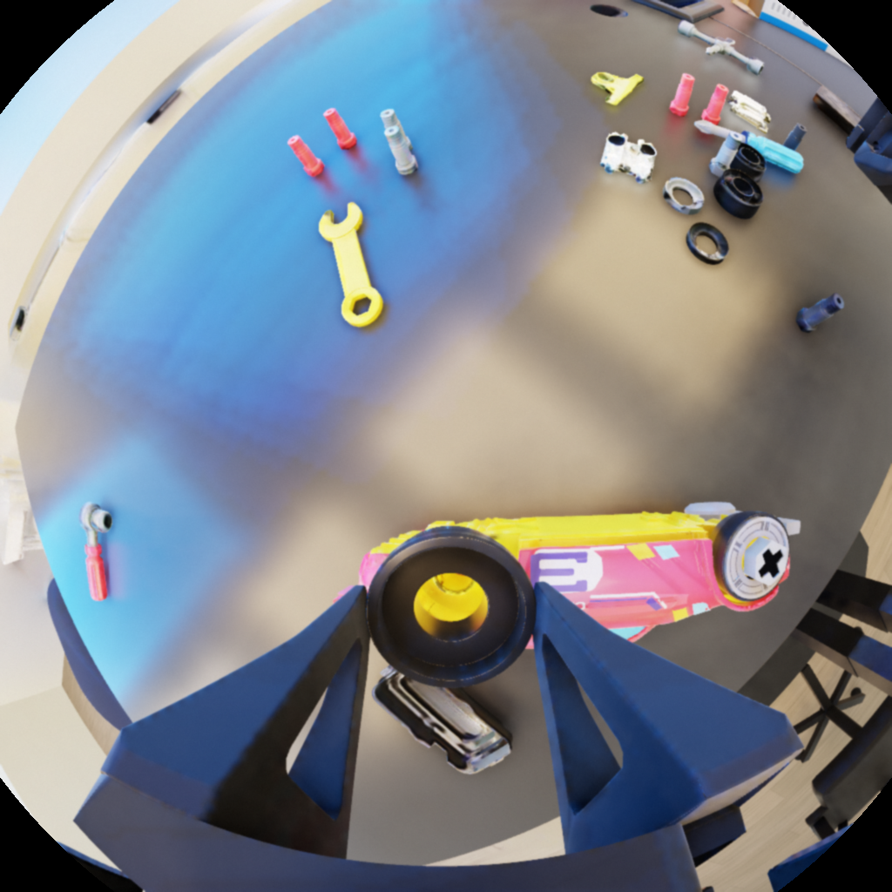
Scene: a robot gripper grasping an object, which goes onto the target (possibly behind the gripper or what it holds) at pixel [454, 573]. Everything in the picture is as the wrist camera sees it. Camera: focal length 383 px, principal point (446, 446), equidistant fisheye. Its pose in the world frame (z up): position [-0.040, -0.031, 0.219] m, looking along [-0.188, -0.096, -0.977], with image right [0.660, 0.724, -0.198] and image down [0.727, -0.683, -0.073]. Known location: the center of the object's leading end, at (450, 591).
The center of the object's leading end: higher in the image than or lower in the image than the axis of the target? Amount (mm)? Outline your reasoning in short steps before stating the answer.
Leading end at (450, 591), target at (454, 573)
Gap along the axis ≈ 40.5 mm
Pushed straight on, it lands at (468, 563)
Its miss has a component of 10.9 px up in the image
Scale that way ≈ 2.23 px/mm
Offset = 10.9 / 2.23 = 4.9 mm
Answer: higher, 4.9 mm
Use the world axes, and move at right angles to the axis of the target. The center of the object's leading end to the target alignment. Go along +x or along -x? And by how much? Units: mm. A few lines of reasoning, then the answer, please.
Move right ≈ -6.1 mm, along [0.67, 0.74, 0.00]
Move down in the image ≈ 4.9 mm, along [0.74, -0.67, 0.00]
x: -6.1 × 0.67 + 4.9 × 0.74 = -0.5 mm
Answer: -x, 0.5 mm
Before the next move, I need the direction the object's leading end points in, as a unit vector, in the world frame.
[-0.15, -0.13, -0.98]
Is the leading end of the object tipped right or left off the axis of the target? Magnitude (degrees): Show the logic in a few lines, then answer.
Leading end at (450, 591)
20 mm back along its center line: (451, 614)
If it were straight, that would be at (436, 612)
The difference has a component of 13.8 px right
At about 3.58 px/mm, that's 13.8 / 3.58 = 3.9 mm
Its rear end leans asin(3.9 / 20) = 11° that way, so its leading end points left
Answer: left, 11°
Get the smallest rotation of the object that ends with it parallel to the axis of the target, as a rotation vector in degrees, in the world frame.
[7, -8, 0]
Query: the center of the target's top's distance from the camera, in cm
16.8 cm
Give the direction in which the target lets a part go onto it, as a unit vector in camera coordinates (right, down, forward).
[0.20, 0.07, 0.98]
